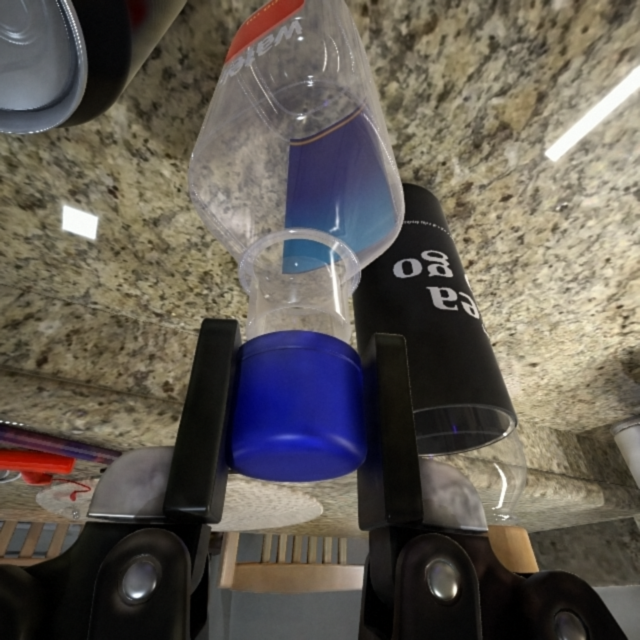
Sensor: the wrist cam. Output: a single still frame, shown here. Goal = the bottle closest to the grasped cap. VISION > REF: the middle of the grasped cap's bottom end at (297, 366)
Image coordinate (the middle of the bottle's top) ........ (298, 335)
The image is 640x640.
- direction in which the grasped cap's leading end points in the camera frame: [-0.01, -0.80, 0.60]
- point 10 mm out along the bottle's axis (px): (297, 372)
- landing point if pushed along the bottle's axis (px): (297, 345)
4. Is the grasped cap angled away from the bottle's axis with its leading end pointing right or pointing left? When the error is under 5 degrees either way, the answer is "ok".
ok
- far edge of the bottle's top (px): (298, 362)
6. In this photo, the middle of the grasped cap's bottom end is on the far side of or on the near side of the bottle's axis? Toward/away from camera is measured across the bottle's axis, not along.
far side
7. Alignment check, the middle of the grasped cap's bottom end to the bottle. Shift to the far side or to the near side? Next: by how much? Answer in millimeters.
near side, 4.5 mm
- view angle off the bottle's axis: 55 degrees
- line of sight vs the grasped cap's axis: 60 degrees
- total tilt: 1 degree
